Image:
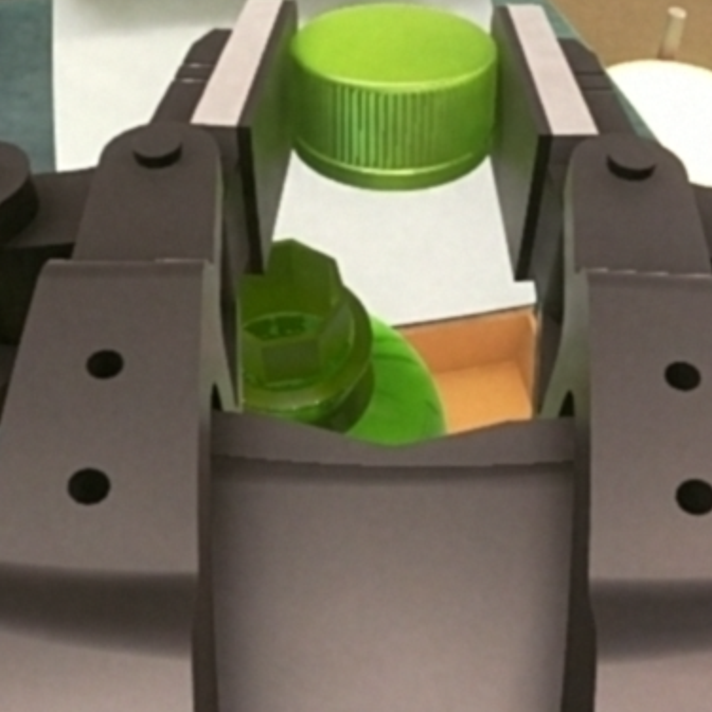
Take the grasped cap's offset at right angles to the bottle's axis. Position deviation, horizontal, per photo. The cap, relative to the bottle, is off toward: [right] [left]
Right

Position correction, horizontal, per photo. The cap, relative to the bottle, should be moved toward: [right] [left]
Left

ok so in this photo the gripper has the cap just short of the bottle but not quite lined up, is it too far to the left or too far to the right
too far to the right

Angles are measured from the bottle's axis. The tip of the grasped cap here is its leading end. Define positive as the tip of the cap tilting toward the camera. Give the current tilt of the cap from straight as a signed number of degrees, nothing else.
10

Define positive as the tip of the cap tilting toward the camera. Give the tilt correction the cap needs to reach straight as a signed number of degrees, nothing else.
-10

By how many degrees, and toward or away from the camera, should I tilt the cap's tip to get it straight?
10 degrees, away from the camera.

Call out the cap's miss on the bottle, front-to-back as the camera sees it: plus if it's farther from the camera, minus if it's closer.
+4 mm
